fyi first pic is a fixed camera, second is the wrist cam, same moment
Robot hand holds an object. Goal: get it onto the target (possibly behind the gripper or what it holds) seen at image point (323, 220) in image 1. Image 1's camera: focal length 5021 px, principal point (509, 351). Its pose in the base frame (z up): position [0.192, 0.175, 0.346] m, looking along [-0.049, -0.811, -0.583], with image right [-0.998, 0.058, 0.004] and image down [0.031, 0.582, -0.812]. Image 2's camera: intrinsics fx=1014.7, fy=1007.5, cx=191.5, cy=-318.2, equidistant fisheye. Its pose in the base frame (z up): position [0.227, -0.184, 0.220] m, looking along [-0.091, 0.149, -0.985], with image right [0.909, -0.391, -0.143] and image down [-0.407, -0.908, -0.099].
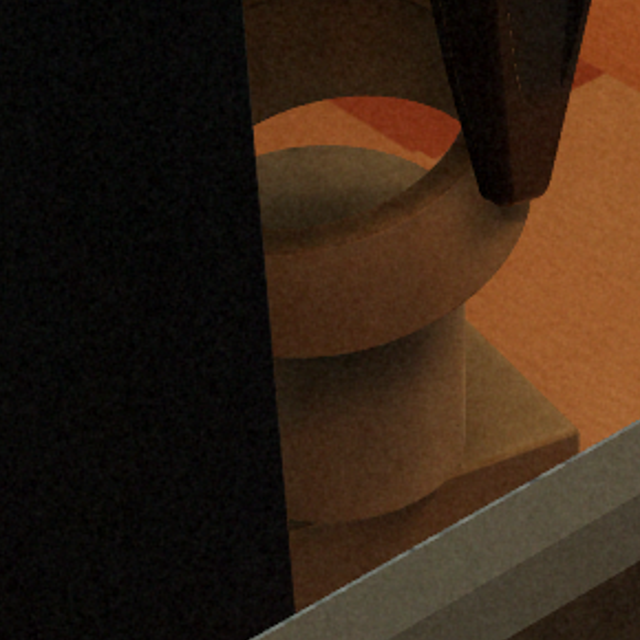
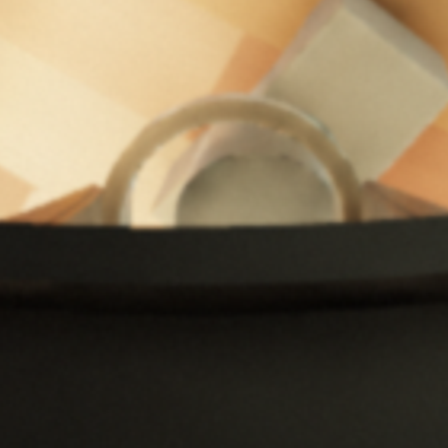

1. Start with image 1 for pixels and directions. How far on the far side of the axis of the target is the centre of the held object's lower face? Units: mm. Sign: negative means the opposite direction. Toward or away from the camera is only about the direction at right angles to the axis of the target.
-6.7

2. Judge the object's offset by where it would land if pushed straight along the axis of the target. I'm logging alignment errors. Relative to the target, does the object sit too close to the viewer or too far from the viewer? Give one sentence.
It sits too close to the viewer.

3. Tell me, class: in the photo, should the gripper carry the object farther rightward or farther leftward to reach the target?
It should carry it farther leftward.

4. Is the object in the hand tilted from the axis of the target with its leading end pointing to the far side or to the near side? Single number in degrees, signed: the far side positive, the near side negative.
10.8

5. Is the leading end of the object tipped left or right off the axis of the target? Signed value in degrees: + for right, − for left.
10.7

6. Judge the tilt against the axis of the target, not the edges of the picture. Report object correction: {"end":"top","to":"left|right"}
{"end":"top","to":"right"}
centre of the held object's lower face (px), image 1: (335, 212)
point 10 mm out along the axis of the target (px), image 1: (321, 138)
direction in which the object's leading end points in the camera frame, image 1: [0.17, 0.67, 0.72]
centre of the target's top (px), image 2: (257, 227)
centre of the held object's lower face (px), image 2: (232, 210)
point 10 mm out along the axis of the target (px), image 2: (252, 253)
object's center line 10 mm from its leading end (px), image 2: (232, 221)
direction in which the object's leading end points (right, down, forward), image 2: [0.04, 0.34, 0.94]
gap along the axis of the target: 5.4 mm
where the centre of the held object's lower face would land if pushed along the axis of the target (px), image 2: (235, 197)
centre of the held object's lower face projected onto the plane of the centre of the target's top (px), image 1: (336, 257)

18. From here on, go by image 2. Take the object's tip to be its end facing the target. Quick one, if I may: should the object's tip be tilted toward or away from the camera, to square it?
Toward

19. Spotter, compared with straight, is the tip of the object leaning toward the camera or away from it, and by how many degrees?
Away from the camera, 14.8°
